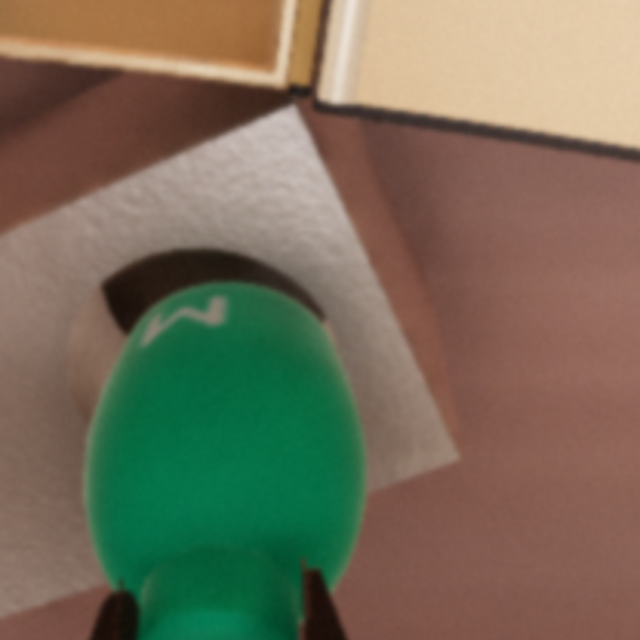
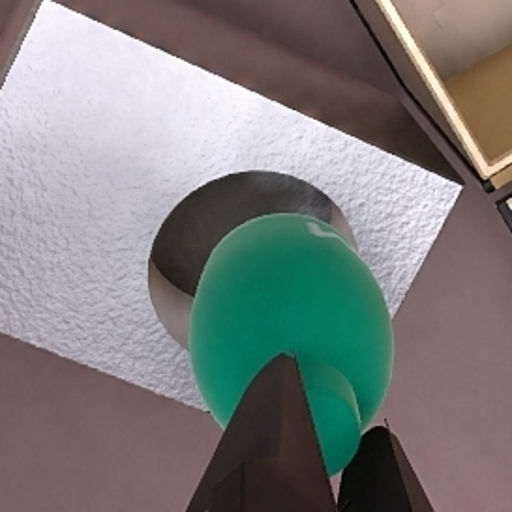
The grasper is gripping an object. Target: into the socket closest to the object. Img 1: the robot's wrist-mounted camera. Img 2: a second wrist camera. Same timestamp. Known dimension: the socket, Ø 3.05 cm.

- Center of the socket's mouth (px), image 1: [202, 374]
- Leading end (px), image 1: [230, 368]
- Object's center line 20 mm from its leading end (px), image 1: [224, 492]
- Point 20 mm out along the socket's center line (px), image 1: [187, 480]
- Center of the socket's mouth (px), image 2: [254, 271]
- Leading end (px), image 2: [282, 284]
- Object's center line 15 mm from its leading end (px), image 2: [290, 334]
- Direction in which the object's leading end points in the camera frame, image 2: [-0.09, -0.32, 0.94]
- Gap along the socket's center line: 2.3 mm
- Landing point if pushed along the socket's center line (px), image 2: [280, 278]
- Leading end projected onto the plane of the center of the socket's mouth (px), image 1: [232, 357]
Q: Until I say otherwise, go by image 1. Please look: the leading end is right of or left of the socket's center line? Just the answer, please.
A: Right
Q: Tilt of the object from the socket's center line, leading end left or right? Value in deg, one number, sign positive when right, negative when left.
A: -2
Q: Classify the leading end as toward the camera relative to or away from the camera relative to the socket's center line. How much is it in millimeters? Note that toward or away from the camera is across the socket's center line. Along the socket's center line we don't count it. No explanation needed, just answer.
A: 2.6 mm toward
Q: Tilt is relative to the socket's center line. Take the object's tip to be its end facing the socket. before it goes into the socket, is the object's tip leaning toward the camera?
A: yes
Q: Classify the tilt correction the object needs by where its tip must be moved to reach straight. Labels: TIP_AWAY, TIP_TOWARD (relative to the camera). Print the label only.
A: TIP_AWAY
